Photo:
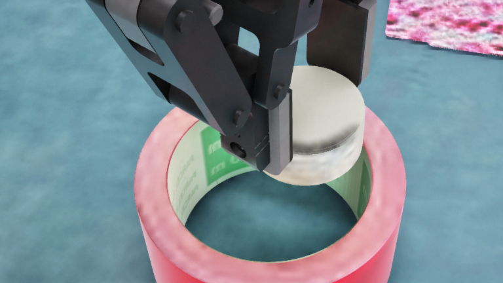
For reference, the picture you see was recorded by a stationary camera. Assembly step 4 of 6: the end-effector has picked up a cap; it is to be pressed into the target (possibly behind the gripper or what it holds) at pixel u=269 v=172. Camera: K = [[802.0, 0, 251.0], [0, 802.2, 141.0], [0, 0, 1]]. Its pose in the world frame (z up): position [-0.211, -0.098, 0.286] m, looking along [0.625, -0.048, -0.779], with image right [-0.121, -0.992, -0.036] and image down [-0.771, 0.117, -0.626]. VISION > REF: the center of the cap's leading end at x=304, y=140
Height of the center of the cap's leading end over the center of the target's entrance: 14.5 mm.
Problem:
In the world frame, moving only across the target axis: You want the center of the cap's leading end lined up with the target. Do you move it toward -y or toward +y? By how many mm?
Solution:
13 mm +y

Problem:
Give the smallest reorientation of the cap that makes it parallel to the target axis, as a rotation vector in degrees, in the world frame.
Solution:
[1, -1, 0]

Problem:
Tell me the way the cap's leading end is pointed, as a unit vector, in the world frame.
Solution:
[-0.01, -0.01, -1.00]

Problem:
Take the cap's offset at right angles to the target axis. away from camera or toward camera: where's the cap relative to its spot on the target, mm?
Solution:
away from camera, 3 mm

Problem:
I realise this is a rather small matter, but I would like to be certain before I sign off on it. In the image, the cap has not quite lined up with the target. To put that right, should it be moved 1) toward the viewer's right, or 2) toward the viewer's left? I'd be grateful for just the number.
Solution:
2

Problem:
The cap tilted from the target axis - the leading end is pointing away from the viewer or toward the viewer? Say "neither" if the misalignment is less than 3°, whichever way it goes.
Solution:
neither

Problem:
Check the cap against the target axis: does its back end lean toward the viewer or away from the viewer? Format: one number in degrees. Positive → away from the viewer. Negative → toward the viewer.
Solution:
1

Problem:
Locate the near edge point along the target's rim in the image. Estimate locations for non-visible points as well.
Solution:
x=268, y=262

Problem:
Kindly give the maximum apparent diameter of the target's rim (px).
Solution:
205

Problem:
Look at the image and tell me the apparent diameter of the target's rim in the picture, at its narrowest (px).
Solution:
166

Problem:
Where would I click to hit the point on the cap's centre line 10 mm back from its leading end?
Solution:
x=305, y=122

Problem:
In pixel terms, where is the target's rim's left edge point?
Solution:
x=166, y=172

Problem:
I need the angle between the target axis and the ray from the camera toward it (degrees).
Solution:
37

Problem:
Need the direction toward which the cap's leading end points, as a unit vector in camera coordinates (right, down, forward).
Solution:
[0.05, 0.63, 0.77]

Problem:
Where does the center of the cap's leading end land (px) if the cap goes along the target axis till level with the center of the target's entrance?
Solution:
x=304, y=165

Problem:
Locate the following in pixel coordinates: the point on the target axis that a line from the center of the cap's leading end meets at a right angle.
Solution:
x=268, y=148
